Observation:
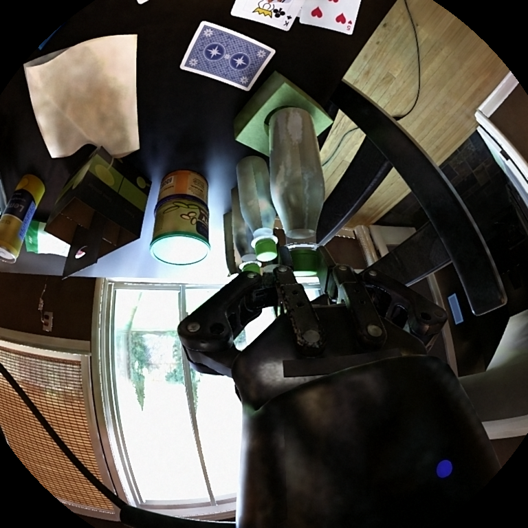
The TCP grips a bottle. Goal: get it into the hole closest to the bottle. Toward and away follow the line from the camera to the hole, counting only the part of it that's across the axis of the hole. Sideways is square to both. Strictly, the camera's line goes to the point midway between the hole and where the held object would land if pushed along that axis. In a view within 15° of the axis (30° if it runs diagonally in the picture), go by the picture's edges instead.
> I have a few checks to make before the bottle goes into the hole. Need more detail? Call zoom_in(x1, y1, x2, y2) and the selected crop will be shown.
zoom_in(190, 110, 410, 330)
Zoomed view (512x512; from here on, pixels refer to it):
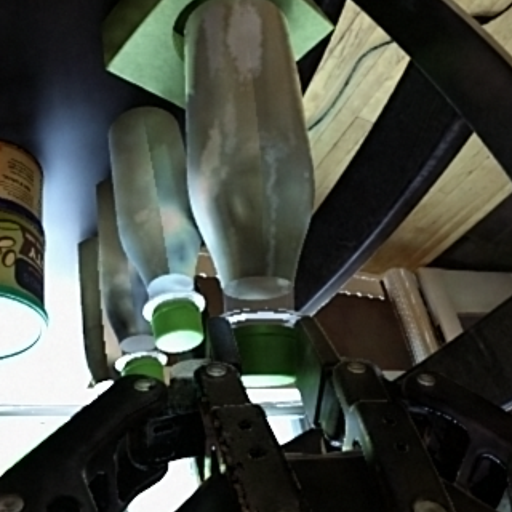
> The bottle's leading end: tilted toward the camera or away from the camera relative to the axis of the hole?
toward
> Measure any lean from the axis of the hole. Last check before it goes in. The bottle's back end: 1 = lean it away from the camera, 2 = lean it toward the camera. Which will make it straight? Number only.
2
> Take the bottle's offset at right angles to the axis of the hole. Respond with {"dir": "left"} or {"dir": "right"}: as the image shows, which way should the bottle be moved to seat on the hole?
{"dir": "left"}
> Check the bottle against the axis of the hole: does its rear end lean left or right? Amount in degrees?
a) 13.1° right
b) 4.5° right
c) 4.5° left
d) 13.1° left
d
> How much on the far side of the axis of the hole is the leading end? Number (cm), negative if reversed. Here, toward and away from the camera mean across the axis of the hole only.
-0.21
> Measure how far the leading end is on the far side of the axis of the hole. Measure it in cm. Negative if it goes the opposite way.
-0.21
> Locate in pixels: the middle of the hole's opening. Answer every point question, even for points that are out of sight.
[223, 33]
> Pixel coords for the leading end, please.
[237, 32]
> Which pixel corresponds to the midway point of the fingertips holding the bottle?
[259, 342]
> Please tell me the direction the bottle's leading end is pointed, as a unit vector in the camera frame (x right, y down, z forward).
[0.00, -0.98, 0.20]
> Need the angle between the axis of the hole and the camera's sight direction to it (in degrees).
31.4°
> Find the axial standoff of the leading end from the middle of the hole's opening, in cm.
0.74 cm
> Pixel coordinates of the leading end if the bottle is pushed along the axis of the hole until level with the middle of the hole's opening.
[233, 25]
